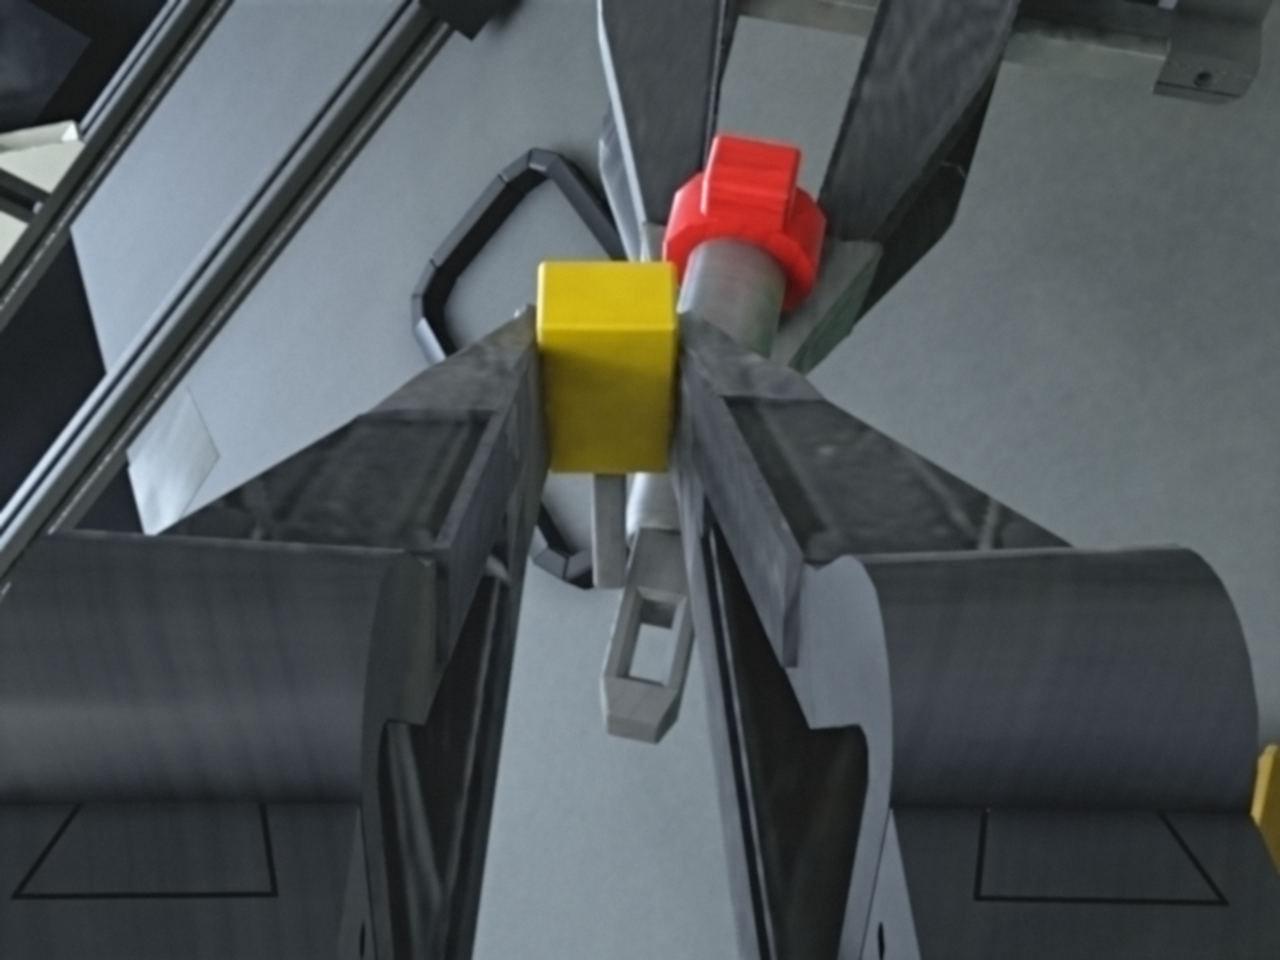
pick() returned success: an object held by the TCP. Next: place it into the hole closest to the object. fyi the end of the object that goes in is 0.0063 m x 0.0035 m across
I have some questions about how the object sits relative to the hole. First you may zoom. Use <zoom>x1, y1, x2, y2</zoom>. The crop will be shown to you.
<zoom>380, 330, 800, 750</zoom>
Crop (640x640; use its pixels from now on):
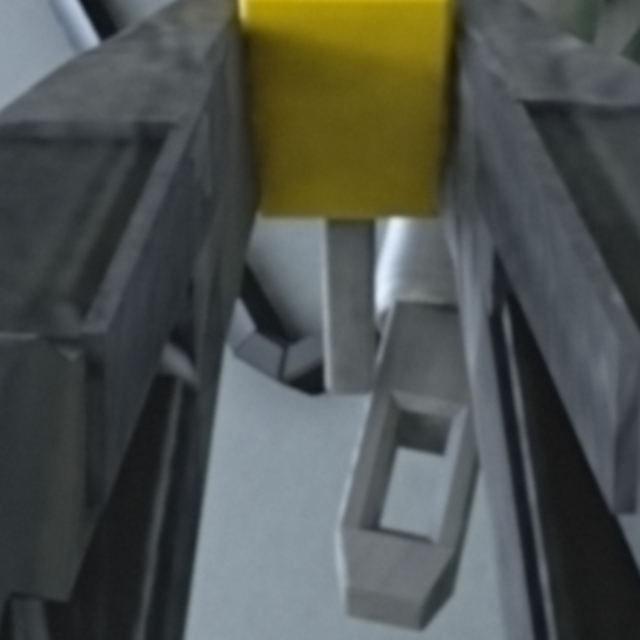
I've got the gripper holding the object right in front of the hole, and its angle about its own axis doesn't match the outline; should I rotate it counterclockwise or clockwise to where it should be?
Rotate it 13° clockwise.
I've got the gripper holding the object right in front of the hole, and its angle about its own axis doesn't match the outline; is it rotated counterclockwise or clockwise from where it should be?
It's rotated 13° counterclockwise from where it should be.
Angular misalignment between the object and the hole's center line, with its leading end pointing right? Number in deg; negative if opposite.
0
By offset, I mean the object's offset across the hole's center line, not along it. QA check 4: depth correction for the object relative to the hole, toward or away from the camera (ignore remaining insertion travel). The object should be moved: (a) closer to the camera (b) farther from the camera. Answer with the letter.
a
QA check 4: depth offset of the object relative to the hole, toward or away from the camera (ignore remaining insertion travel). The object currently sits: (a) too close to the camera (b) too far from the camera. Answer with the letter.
b
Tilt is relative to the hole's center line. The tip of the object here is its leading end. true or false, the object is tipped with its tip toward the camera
true
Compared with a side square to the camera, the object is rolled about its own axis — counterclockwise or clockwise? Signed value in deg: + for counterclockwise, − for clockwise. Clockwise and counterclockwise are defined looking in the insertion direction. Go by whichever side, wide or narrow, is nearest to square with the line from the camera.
-1
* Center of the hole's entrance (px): (413, 466)
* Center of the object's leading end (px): (350, 374)
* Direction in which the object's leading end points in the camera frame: [-0.01, 0.56, 0.83]
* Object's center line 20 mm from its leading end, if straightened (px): (351, 242)
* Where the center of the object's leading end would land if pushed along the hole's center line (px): (350, 384)
